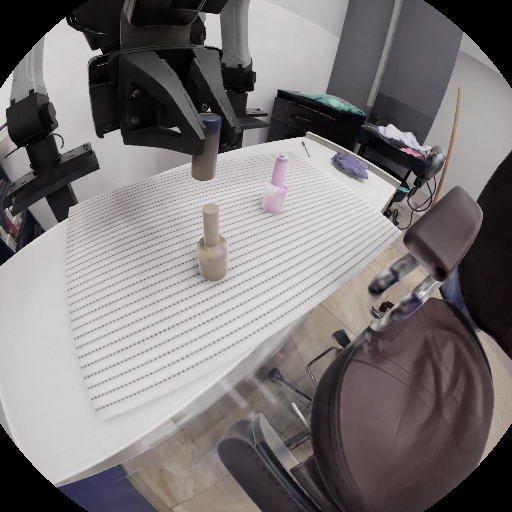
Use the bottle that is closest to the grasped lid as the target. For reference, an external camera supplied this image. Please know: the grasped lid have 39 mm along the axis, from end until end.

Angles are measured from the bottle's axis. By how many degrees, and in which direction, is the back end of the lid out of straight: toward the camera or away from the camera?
6°, toward the camera
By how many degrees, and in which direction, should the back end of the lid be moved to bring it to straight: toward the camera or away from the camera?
6°, away from the camera
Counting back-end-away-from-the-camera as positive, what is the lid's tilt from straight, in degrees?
-6 degrees
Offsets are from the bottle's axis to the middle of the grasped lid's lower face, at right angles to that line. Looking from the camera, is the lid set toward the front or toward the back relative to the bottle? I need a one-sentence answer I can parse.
It is set toward the back.
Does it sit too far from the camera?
Yes.
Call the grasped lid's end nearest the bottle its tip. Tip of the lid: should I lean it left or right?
Right.
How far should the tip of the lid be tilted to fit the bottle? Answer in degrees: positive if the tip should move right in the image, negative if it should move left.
+4°
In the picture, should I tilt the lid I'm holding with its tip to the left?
No
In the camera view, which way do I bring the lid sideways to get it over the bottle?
To the right
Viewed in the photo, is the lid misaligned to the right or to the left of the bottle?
Left
